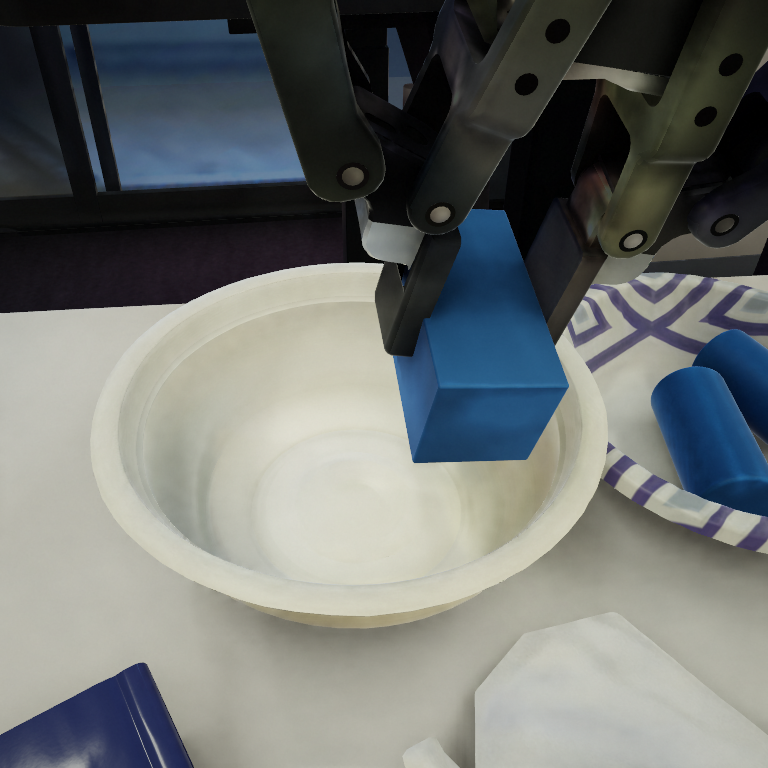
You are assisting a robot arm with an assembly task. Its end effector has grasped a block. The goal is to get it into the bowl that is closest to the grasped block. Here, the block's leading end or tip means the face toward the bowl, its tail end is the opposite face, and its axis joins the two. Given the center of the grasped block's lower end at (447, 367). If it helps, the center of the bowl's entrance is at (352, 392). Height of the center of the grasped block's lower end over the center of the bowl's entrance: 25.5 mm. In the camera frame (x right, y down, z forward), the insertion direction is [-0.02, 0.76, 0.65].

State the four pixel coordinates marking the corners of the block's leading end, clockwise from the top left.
(379, 288), (476, 290), (527, 460), (412, 464)
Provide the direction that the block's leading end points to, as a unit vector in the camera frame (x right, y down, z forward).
[-0.16, 0.62, 0.77]
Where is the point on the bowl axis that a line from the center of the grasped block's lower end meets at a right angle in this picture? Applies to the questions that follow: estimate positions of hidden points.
(351, 325)
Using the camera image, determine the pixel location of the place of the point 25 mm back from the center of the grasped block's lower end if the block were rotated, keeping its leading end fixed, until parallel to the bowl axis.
(455, 288)
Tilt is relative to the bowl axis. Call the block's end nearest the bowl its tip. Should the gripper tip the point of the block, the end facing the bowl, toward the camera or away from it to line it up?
Toward the camera
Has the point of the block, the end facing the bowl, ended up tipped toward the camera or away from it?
Away from it
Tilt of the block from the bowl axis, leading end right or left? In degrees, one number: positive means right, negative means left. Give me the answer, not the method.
-8
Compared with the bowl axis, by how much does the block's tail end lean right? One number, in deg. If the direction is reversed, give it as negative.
8
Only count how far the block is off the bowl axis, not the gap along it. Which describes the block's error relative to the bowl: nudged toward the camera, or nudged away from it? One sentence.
It's nudged toward the camera.
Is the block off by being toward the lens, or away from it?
Toward the lens, 18 mm.
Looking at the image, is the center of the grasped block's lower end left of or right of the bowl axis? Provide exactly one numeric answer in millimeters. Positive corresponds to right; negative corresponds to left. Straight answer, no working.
27
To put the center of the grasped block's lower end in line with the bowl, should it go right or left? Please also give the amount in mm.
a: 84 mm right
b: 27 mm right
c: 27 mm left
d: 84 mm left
c
